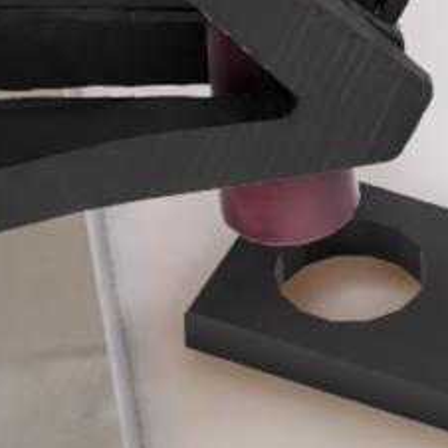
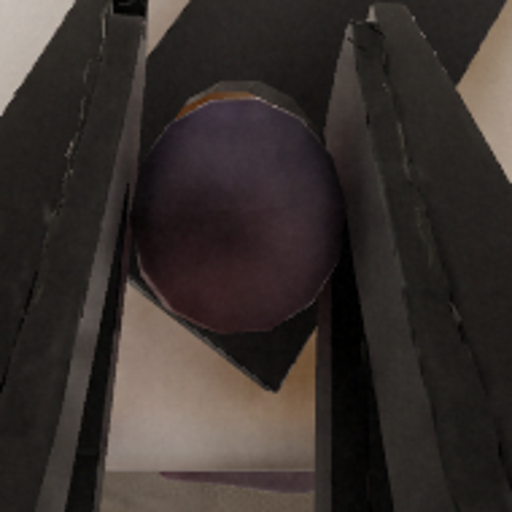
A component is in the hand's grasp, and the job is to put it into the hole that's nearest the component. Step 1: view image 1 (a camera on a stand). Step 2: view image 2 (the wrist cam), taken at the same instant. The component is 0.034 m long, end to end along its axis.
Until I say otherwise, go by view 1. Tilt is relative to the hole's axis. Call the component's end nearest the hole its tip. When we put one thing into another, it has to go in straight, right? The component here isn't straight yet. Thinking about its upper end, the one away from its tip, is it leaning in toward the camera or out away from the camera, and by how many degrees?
Out away from the camera, 8 degrees.
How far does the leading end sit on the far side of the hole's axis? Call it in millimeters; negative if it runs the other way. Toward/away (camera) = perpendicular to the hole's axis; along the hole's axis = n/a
+3
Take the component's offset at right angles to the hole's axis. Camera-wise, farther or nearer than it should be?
Farther
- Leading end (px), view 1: [290, 209]
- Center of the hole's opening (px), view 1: [350, 270]
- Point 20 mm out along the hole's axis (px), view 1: [349, 145]
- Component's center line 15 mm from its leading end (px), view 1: [280, 104]
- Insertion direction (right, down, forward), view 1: [-0.02, 0.73, 0.69]
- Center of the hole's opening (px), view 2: [244, 168]
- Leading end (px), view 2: [219, 230]
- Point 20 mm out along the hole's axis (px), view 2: [290, 138]
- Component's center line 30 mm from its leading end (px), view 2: [237, 212]
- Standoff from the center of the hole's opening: 7 mm
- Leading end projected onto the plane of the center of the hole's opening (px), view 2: [206, 236]
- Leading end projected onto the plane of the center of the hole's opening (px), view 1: [291, 254]
